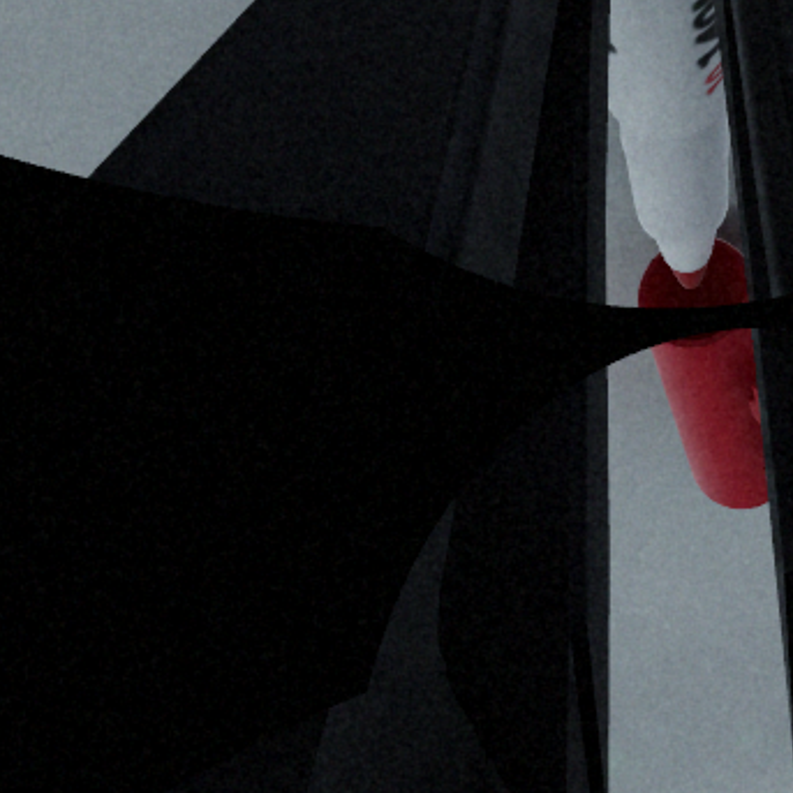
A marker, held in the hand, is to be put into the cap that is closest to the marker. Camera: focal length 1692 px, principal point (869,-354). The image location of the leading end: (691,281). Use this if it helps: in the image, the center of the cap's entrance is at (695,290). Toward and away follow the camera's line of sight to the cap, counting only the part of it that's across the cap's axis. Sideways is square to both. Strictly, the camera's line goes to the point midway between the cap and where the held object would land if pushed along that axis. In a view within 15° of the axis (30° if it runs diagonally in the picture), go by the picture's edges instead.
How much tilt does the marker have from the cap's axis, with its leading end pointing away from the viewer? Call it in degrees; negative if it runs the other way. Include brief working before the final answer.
If it were straight, the marker would be seen about 27° from end-on
It's seen about 25° from end-on
Its tail end leans 27 - 25 = 2° toward the viewer, so its leading end points away from the viewer
Answer: 2

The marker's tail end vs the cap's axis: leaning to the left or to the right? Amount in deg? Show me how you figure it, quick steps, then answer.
Leading end at (691,281)
30 mm back along its center line: (672,114)
If it were straight, that would be at (636,112)
The difference has a component of 33.4 px to the right
At about 12.91 px/mm, that's 33.4 / 12.91 = 2.6 mm
Its tail end leans asin(2.6 / 30) = 5° that way, so its leading end points to the left
Answer: 5° right

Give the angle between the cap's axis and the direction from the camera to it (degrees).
26

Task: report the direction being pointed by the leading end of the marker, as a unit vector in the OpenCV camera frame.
[-0.03, 0.71, 0.71]

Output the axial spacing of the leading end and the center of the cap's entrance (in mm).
2.6

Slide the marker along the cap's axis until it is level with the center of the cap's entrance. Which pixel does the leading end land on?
(695,294)
